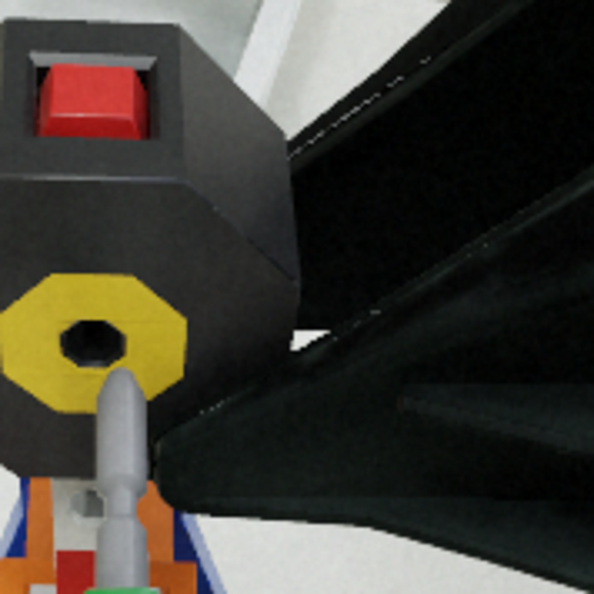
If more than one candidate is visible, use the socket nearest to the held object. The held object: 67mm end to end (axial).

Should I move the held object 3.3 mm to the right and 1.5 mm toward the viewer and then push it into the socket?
Not yet. That move goes the wrong way. Tilt the held object's rear end 7.8° toward the viewer, pivoting on its leading end. Shift the held object 3.3 mm to the left and 1.5 mm toward the viewer. Then slide it straight in.
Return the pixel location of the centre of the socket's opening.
x=93, y=346
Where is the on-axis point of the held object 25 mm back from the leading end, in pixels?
x=121, y=554
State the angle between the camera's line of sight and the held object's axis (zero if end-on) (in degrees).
52.7°
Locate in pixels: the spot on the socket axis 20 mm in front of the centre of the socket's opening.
x=93, y=473
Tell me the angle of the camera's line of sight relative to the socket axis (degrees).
43.9°
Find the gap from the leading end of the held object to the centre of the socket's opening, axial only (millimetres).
2.9 mm
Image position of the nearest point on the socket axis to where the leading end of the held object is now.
x=93, y=364
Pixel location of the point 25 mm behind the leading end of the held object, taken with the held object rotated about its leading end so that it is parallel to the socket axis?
x=124, y=537
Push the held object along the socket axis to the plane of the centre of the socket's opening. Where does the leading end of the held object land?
x=120, y=356
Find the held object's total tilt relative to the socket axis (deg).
7.8°
